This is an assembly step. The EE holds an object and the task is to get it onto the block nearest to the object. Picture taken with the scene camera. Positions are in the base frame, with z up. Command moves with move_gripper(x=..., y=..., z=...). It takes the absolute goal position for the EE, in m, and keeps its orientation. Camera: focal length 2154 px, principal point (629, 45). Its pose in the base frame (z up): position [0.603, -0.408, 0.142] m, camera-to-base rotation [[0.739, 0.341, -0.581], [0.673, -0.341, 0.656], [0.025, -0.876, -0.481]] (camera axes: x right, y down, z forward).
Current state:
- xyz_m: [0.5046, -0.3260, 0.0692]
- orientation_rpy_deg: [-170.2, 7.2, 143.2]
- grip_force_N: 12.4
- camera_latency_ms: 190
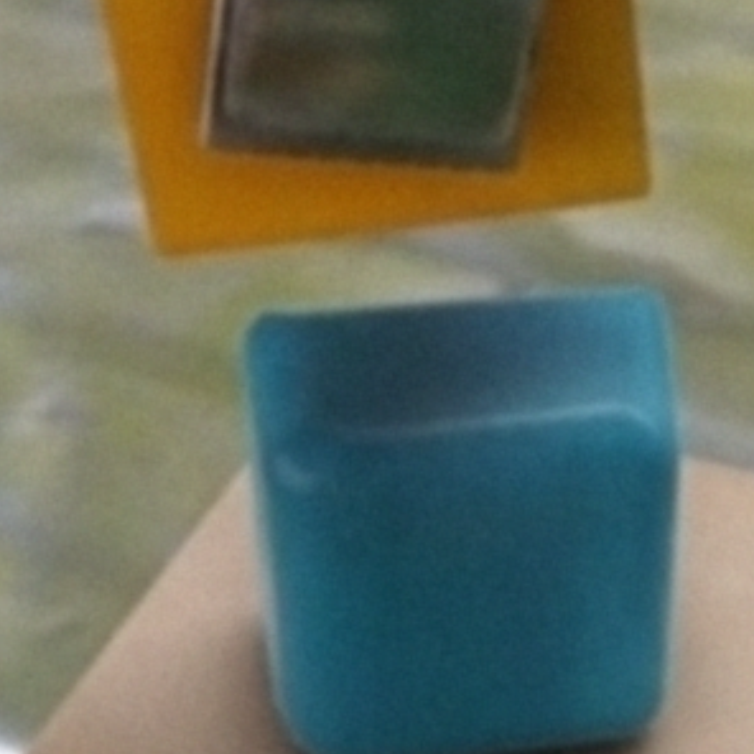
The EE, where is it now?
[0.5046, -0.3260, 0.0692]
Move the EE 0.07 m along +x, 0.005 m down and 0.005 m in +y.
move_gripper(x=0.5746, y=-0.3210, z=0.0642)
